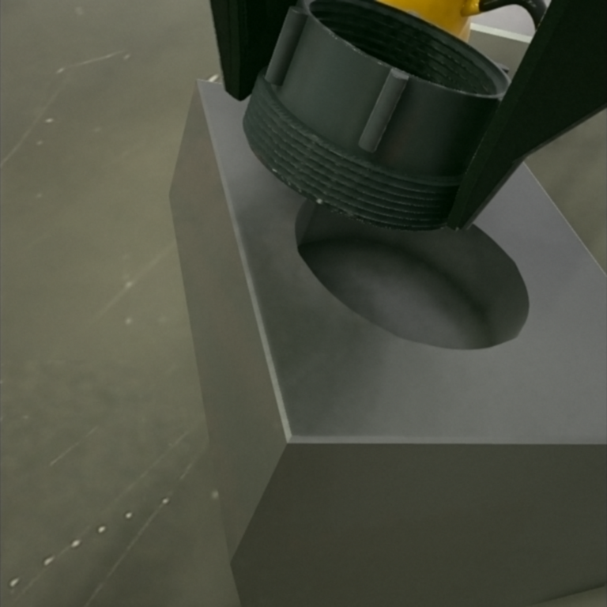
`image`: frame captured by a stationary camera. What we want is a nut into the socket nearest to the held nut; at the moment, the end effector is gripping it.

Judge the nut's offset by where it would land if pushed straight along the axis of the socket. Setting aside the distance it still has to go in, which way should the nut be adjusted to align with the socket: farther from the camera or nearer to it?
Nearer
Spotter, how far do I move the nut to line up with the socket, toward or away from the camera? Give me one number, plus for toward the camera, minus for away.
+7 mm
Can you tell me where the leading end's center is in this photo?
(352, 165)
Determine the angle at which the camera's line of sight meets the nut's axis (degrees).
67°
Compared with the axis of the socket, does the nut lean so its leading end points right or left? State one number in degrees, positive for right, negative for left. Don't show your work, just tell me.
-1
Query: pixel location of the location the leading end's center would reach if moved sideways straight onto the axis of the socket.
(434, 218)
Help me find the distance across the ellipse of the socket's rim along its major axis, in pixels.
253 px
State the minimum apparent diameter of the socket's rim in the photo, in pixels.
137 px
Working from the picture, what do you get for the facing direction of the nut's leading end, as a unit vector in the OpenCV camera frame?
[-0.35, 0.76, 0.55]
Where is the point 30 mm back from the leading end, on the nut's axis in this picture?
(405, 49)
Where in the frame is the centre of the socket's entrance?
(414, 257)
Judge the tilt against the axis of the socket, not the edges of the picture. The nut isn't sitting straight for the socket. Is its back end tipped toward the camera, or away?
Away
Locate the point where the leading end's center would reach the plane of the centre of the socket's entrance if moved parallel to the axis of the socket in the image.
(336, 206)
